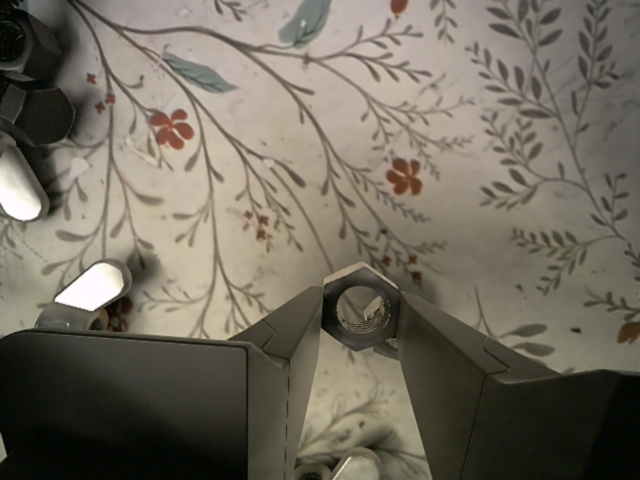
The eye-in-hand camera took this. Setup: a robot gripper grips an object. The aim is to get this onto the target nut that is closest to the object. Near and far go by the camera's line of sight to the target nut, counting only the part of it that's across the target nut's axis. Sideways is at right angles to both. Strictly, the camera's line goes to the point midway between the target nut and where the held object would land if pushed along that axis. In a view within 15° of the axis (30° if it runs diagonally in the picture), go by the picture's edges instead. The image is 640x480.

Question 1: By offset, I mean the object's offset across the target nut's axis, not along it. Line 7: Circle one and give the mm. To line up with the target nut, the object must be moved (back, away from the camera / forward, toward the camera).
Back, away from the camera, 20.1 mm
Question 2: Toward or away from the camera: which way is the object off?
Toward the camera
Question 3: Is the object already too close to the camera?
Yes
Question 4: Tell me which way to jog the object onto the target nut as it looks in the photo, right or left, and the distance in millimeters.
Right, 8.3 millimeters
